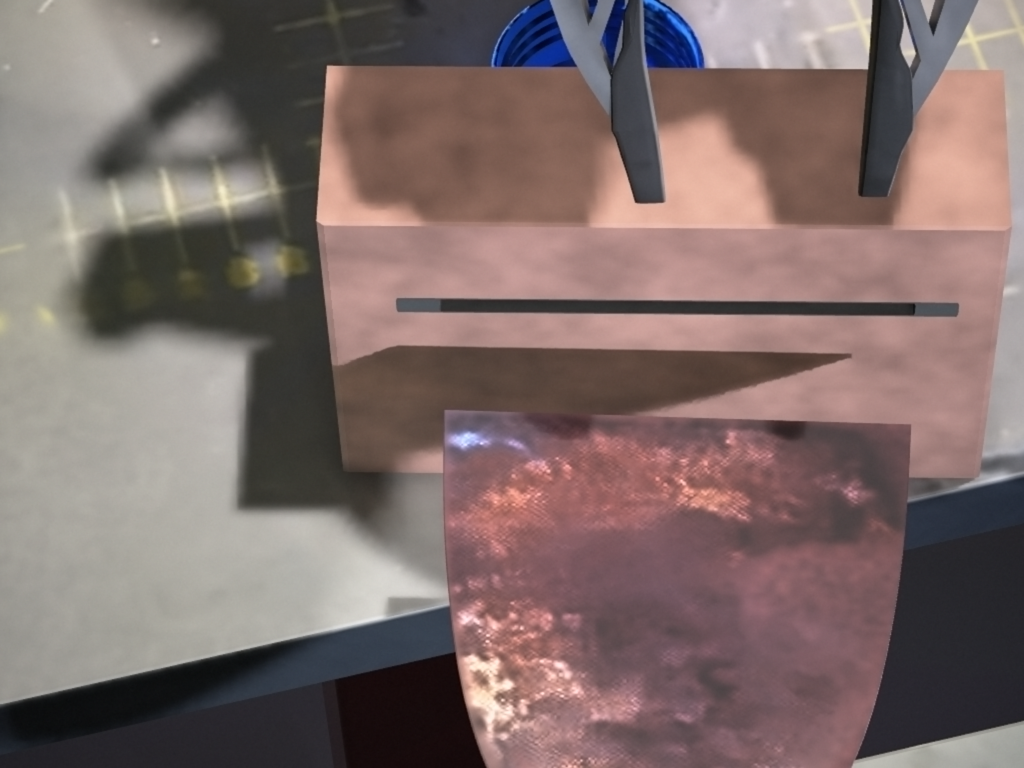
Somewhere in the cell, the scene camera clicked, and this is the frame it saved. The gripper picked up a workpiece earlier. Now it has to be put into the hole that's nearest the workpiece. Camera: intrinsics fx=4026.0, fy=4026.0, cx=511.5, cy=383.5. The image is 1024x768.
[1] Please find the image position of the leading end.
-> [677, 417]
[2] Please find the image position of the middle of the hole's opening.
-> [676, 307]
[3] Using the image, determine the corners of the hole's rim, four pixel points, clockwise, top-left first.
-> [438, 299], [915, 303], [914, 315], [439, 311]
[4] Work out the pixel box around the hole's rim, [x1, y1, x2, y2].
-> [438, 299, 915, 315]
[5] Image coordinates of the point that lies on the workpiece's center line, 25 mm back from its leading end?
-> [674, 522]
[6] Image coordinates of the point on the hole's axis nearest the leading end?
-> [676, 407]
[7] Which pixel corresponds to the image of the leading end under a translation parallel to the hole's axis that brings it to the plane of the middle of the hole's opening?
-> [677, 318]
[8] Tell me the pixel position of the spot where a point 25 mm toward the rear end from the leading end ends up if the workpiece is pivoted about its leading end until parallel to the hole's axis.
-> [676, 541]
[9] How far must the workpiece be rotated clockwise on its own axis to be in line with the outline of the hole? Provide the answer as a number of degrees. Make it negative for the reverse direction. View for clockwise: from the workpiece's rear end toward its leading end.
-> -1
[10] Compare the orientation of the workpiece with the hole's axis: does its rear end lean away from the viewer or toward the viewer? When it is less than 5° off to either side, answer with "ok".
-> Toward
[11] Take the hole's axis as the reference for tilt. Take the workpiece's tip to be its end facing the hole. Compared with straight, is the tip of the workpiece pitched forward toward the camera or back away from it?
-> The tip is pitched back away from the camera.
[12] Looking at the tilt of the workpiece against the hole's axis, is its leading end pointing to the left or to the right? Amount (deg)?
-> 1° right
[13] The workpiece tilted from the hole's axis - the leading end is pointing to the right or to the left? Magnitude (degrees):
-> 1° right
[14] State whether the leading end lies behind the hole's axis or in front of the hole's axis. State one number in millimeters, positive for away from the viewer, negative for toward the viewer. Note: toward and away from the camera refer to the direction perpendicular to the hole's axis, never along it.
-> +3
